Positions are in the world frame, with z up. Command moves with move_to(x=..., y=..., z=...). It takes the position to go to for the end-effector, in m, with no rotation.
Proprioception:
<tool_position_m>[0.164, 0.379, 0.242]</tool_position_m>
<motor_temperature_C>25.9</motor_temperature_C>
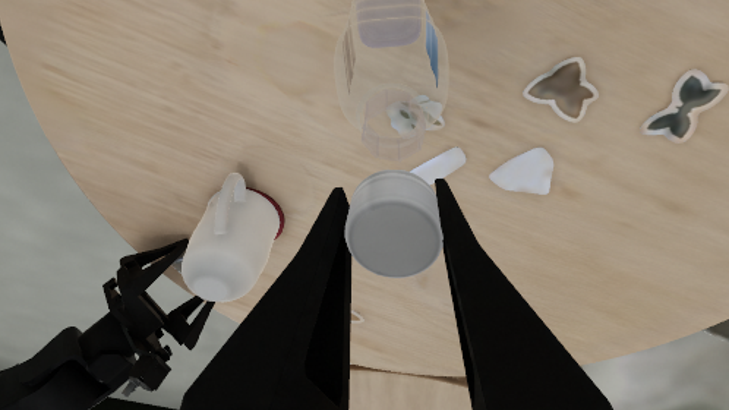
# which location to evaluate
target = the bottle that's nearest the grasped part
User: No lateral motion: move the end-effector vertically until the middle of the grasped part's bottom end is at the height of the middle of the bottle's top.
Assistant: move_to(x=0.164, y=0.379, z=0.217)

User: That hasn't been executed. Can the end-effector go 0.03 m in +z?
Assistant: move_to(x=0.164, y=0.379, z=0.272)
